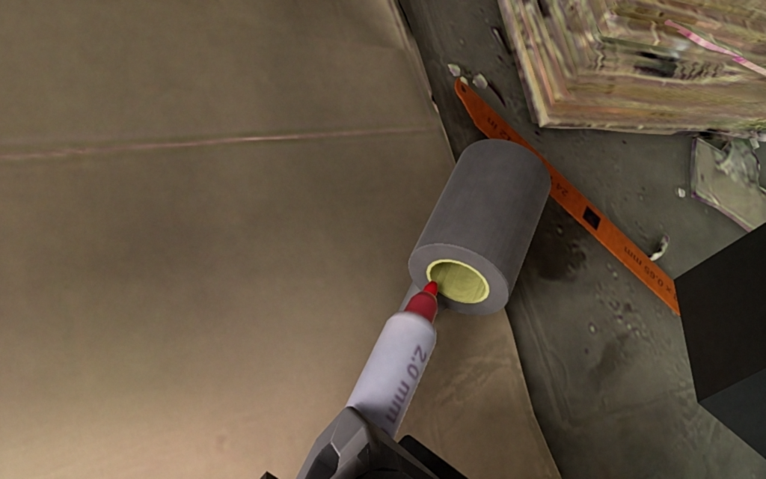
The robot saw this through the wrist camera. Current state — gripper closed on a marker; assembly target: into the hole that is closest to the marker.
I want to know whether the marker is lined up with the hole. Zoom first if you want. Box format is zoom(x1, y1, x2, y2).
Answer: zoom(300, 200, 550, 450)
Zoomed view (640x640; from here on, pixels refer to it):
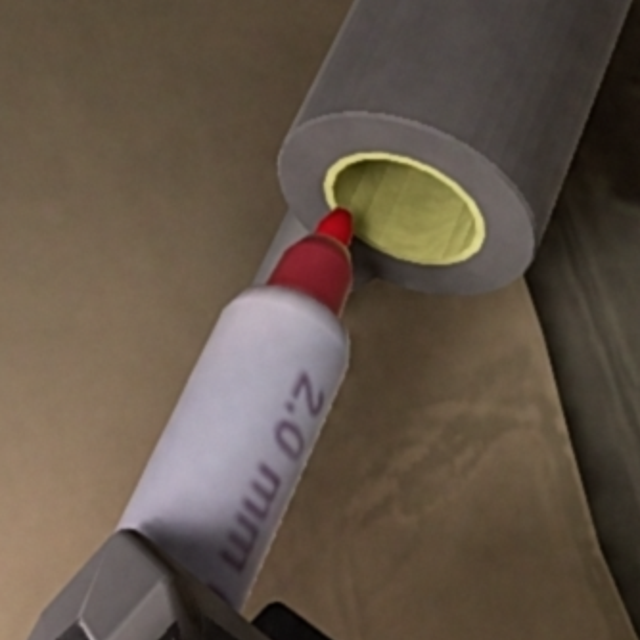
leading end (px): (344, 211)
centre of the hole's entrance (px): (403, 210)
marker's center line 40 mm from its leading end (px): (217, 486)
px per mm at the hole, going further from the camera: 4.7
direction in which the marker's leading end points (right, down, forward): [0.39, -0.73, 0.56]
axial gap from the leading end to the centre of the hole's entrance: 2 mm
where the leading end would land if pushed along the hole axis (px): (348, 201)
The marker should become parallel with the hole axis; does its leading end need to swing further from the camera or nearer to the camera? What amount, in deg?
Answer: further, 1.3°
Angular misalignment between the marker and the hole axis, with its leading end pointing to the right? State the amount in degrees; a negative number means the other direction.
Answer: 0.0
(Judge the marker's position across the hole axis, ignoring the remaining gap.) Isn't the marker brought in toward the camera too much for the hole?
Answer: No
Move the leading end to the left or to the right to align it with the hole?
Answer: right
